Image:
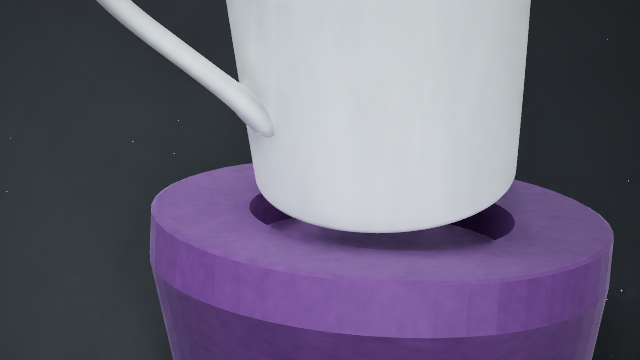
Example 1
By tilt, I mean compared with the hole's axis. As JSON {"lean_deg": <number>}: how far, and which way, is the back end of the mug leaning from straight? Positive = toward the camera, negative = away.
{"lean_deg": 13}

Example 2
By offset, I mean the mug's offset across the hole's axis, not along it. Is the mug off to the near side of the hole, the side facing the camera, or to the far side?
near

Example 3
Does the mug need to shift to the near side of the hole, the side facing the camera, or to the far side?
far

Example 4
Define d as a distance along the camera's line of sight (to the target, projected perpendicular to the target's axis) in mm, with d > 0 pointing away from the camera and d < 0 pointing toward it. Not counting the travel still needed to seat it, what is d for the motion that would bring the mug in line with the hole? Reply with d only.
3.3

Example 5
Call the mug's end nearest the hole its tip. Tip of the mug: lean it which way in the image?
Left

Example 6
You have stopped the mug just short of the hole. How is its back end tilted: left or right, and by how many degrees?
Left, 5°

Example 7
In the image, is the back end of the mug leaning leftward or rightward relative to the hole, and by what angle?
Leftward, 5°
